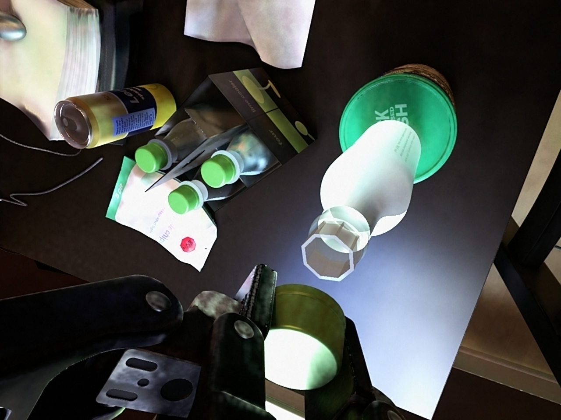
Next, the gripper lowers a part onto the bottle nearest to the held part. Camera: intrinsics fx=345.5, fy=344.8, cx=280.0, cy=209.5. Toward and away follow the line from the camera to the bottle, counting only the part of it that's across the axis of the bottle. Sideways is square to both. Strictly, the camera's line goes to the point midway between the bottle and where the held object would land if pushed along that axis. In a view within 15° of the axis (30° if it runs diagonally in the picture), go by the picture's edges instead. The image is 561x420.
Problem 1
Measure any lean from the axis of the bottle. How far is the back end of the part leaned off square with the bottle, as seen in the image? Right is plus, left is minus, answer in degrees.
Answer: 12°
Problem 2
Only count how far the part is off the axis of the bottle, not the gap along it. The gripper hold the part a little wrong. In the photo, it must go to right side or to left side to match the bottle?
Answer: Left side
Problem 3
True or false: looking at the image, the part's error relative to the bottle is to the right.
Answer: True
